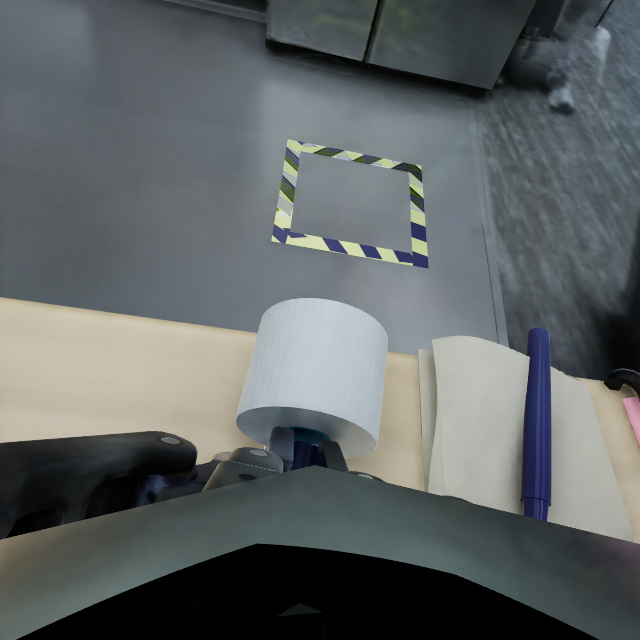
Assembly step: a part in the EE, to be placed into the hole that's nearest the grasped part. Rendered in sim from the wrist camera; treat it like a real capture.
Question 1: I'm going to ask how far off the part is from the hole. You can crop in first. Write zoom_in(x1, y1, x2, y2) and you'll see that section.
zoom_in(250, 390, 350, 490)
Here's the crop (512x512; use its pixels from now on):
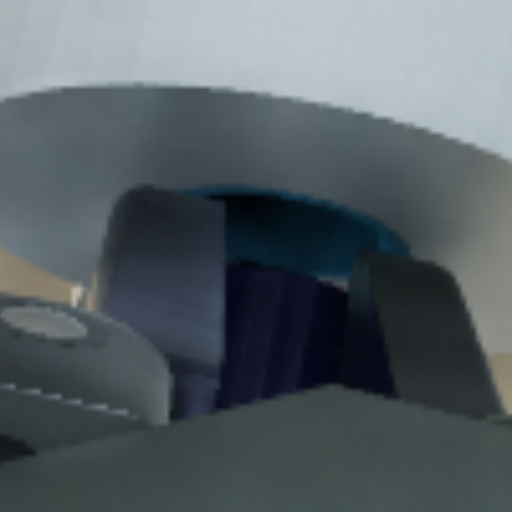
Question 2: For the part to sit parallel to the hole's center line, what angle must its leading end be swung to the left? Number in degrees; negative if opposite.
0
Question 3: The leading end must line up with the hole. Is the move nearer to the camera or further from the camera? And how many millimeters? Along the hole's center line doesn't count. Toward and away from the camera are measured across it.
Nearer, 2.9 mm
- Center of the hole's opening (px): (284, 234)
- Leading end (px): (273, 294)
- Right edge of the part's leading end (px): (369, 312)
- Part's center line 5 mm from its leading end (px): (258, 376)
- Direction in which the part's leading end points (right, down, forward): [0.16, -0.85, 0.50]
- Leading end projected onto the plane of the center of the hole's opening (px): (281, 249)
